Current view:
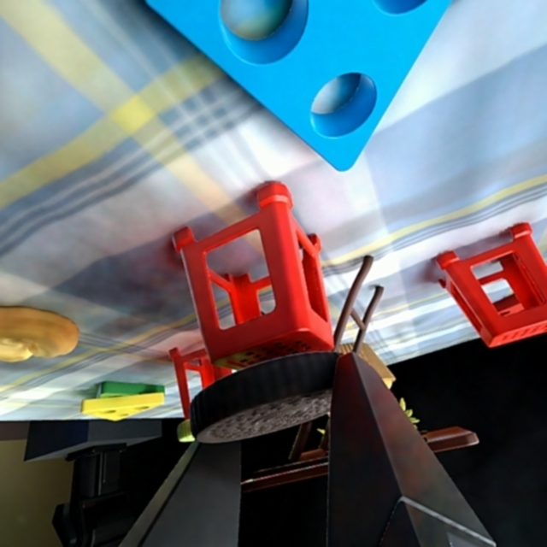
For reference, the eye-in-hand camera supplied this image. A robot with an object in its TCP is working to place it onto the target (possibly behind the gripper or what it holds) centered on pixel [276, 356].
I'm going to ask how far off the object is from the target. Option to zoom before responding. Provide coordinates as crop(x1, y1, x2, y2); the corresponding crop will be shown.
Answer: crop(140, 250, 390, 500)
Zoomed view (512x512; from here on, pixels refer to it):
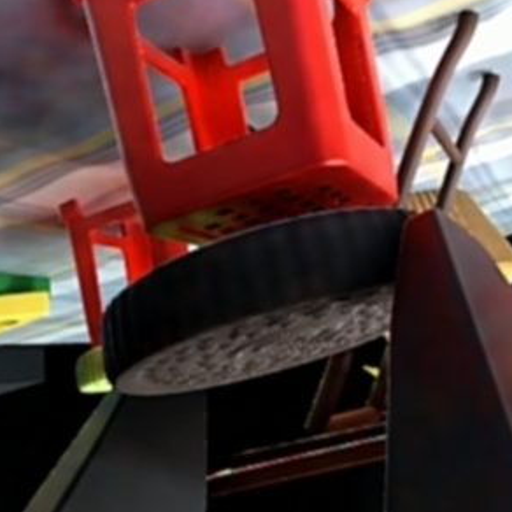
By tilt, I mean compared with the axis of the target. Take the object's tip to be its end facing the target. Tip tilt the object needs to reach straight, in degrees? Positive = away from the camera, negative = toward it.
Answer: -3.6°
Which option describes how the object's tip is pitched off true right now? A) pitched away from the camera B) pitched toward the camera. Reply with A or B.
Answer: A
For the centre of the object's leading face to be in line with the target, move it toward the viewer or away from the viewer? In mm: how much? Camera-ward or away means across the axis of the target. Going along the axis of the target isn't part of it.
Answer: 3 mm toward
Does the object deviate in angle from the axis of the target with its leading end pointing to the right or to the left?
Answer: Left
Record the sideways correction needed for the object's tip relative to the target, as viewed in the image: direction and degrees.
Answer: Right, 3.3°
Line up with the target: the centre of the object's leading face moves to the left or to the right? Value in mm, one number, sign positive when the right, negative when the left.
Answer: 2
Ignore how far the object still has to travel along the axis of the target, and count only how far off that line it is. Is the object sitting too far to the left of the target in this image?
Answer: Yes
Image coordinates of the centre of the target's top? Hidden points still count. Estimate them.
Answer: (279, 217)
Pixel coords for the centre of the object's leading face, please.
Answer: (274, 276)
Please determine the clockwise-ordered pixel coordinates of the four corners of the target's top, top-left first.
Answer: (127, 233), (342, 157), (407, 203), (236, 258)
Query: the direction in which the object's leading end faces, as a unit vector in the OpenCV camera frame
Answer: [-0.25, -0.80, 0.54]
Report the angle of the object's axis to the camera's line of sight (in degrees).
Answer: 76.2
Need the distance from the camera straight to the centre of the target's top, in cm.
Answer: 8.9 cm
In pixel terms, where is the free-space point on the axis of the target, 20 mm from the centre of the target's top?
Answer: (313, 381)
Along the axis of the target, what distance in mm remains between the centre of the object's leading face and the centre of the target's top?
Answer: 7 mm
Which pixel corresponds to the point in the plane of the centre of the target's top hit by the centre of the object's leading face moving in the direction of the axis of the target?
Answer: (264, 225)
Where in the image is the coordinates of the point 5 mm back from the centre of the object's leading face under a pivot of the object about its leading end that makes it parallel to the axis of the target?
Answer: (282, 316)
